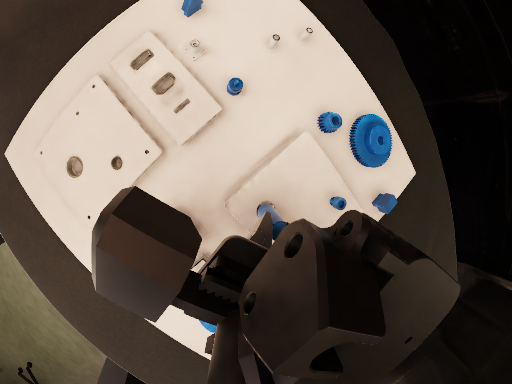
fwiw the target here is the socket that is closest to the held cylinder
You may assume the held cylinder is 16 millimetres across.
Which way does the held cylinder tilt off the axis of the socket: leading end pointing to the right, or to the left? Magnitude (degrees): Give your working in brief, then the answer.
Leading end at (265, 211)
30 mm back along its center line: (273, 222)
If it were straight, that would be at (275, 220)
The difference has a component of 1.7 px to the left
At about 1.2 px/mm, that's 1.7 / 1.2 = 1.4 mm
Its back end leans asin(1.4 / 30) = 3° that way, so its leading end points to the right
Answer: right, 3°

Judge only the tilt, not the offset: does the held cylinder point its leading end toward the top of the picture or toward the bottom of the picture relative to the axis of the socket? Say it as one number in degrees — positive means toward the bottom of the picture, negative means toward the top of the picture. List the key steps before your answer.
Leading end at (265, 211)
30 mm back along its center line: (273, 222)
If it were straight, that would be at (275, 220)
The difference has a component of 2.0 px toward the bottom of the picture
At about 1.2 px/mm, that's 2.0 / 1.2 = 1.7 mm
Its back end leans asin(1.7 / 30) = 3° that way, so its leading end points toward the top of the picture
Answer: -3

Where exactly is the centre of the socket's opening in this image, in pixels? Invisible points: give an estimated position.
(265, 210)

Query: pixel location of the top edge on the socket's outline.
(265, 201)

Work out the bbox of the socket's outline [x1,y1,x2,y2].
[256, 201, 274, 219]

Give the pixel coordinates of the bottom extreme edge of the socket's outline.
(265, 219)

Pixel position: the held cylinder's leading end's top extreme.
(266, 203)

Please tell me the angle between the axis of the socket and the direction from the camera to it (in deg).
20°

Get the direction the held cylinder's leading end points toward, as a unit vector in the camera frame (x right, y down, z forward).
[-0.16, -0.21, 0.96]

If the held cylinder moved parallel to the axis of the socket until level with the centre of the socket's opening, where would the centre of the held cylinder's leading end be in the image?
(265, 211)
